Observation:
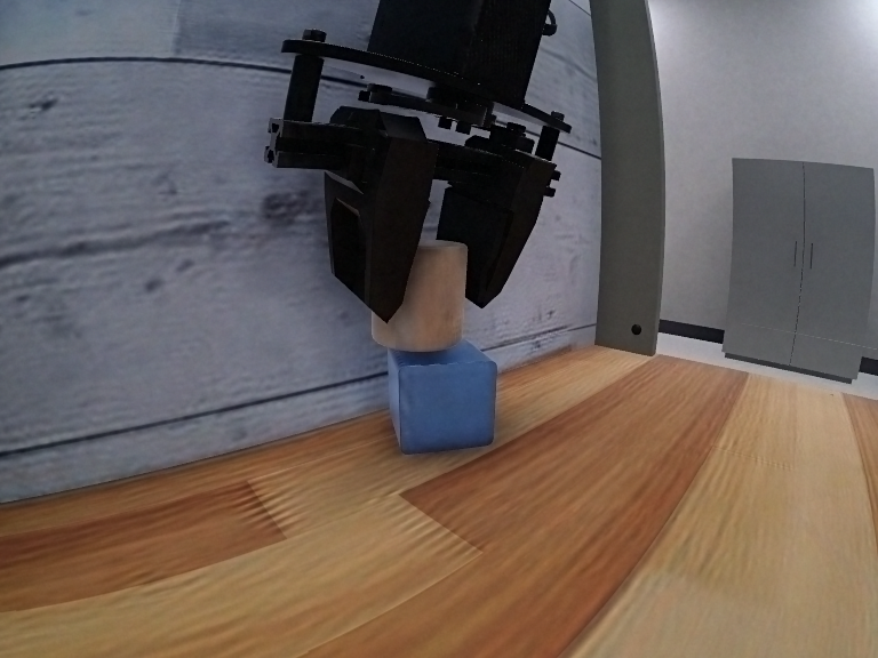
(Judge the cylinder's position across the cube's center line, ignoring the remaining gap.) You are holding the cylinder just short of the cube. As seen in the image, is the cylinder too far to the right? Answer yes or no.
No

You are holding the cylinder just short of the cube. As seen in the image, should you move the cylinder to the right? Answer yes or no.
Yes

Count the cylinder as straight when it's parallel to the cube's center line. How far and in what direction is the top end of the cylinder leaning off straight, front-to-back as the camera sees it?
4° toward the camera

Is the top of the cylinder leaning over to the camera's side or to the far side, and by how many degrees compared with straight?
To the camera's side, 4 degrees.

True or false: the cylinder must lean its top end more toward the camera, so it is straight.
False

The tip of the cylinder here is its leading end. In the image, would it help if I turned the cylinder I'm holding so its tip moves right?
Yes

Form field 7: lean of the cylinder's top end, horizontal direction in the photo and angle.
Right, 2°
